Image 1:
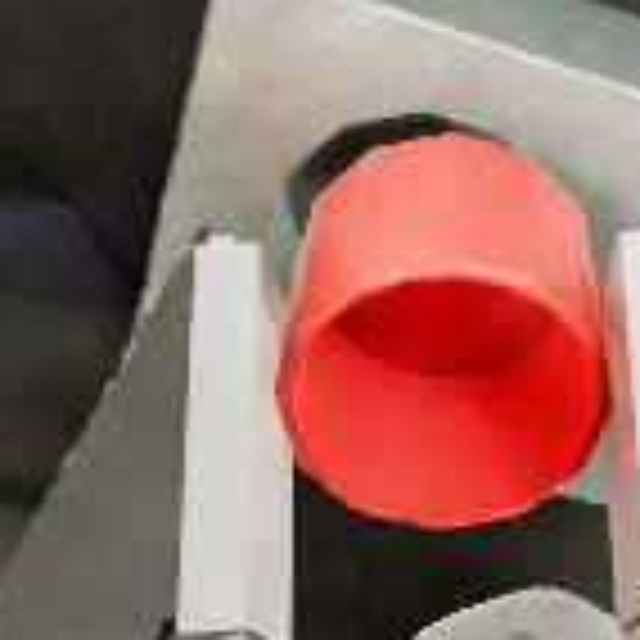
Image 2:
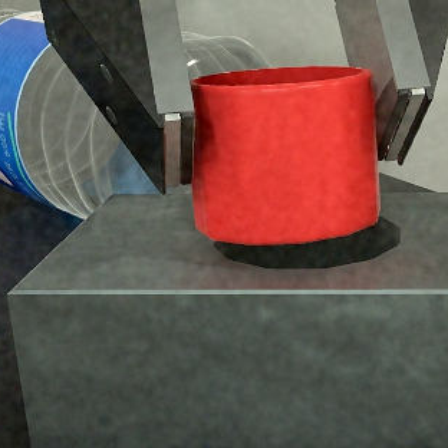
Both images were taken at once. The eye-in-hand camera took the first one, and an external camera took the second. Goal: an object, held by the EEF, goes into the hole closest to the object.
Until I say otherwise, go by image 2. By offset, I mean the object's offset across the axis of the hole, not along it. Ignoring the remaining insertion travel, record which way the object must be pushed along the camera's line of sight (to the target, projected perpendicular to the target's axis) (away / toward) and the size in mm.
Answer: Away, 1.0 mm
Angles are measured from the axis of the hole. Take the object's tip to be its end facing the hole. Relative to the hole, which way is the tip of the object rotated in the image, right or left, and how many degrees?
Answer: Right, 2 degrees
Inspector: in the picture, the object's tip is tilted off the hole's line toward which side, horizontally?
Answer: Right
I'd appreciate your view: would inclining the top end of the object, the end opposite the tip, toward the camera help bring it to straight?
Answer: Yes
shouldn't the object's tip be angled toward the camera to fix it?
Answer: no
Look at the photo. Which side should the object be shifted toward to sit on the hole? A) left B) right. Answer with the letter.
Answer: B
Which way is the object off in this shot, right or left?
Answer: It's off to the left.
